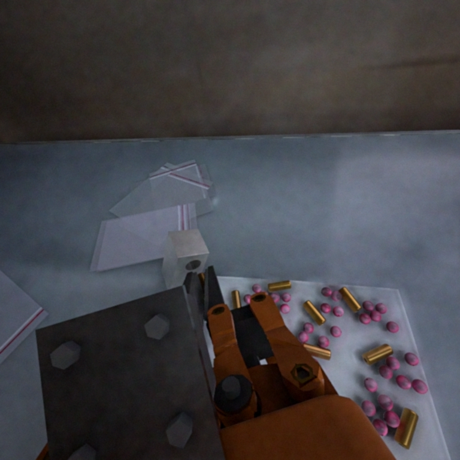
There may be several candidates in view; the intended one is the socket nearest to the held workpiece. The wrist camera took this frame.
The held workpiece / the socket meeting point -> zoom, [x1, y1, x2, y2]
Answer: [150, 220, 250, 320]
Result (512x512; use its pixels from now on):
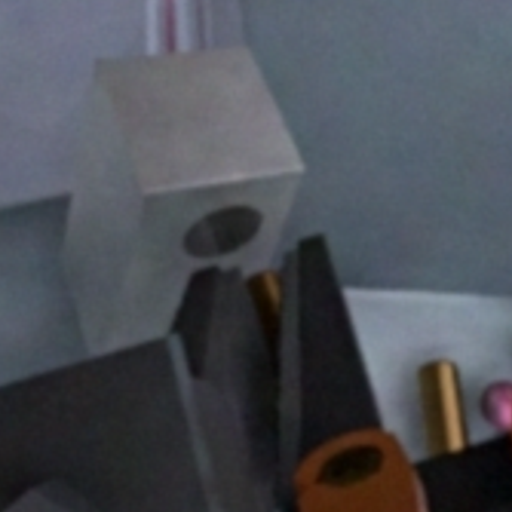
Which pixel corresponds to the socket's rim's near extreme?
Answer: (214, 210)
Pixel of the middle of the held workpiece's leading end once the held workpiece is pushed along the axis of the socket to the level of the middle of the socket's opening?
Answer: (246, 250)
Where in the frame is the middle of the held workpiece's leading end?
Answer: (258, 281)
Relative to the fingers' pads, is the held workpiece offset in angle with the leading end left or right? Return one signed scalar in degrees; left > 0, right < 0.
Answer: 9
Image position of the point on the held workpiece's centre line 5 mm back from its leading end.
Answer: (268, 307)
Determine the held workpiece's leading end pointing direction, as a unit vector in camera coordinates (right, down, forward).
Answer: [-0.40, -0.71, 0.58]
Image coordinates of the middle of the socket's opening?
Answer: (223, 232)
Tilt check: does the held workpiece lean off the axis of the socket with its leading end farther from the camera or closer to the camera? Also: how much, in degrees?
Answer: 1° closer
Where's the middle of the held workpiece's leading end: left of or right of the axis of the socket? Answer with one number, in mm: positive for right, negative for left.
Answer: 2.3
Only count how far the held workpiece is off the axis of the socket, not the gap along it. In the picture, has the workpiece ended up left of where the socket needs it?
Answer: No
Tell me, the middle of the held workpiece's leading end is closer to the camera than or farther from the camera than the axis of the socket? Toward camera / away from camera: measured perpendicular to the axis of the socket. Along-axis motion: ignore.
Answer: Farther
